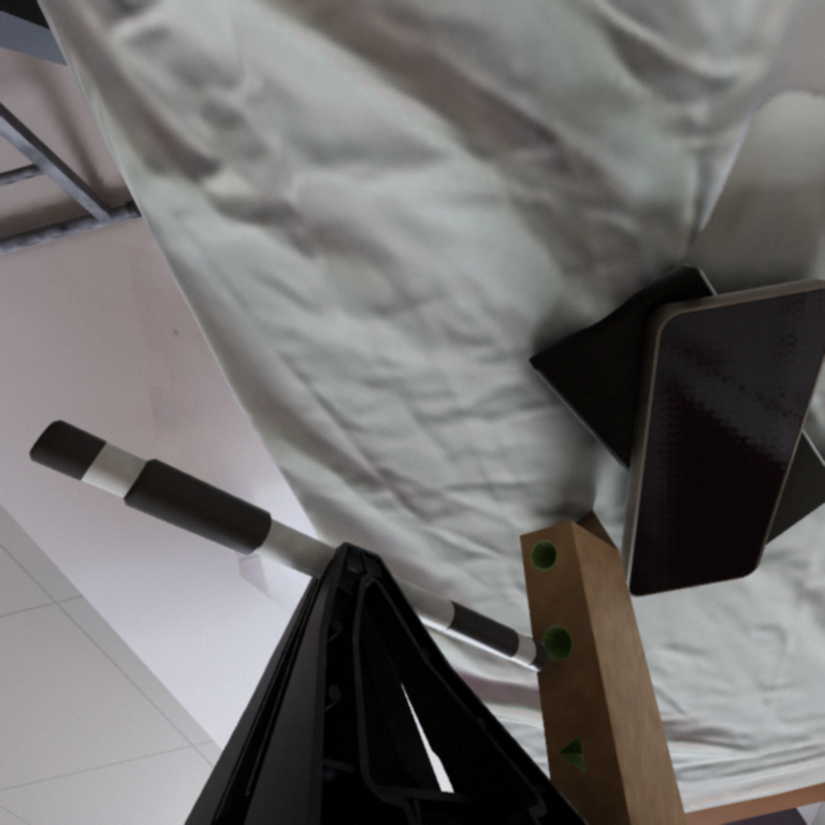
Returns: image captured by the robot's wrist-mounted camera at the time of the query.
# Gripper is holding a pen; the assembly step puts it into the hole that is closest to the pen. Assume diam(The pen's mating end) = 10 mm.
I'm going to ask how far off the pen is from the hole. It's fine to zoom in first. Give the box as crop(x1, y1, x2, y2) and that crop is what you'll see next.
crop(470, 610, 600, 740)
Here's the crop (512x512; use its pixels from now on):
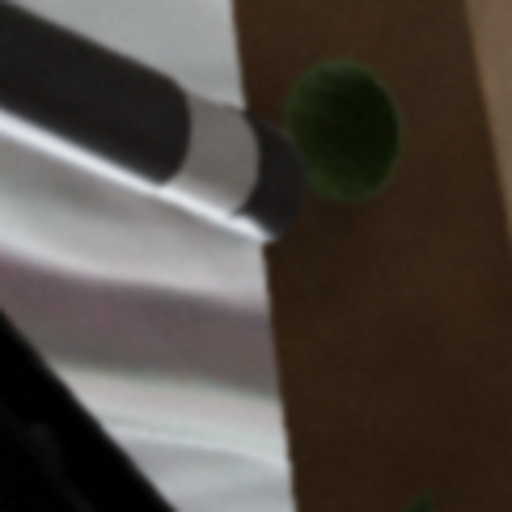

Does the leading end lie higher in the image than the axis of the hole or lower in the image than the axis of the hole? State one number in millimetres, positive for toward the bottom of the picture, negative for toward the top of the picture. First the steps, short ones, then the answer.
Leading end at (268, 185), hole at (342, 129)
Gap along the axis ≈ 11.4 mm
Pushed straight in, it lands at (331, 201)
Its miss has a component of 72.5 px toward the bottom of the picture
Scale that way ≈ 11.59 px/mm
Offset = 72.5 / 11.59 = 6.3 mm
Answer: +6.3

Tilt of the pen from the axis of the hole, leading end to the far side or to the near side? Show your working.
If it were straight, the pen would be seen about 30° from end-on
It's seen about 39° from end-on
Its back end leans 39 - 30 = 9° to the far side, so its leading end points to the near side
Answer: near side

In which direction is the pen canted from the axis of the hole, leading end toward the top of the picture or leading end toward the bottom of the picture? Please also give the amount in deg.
down, 6°

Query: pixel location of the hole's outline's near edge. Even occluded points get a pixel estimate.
(398, 145)

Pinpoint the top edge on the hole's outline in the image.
(350, 65)

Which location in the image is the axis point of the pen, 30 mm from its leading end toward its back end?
(41, 84)

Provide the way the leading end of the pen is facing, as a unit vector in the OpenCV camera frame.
[0.75, 0.51, 0.43]

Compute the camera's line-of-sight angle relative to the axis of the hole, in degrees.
28°
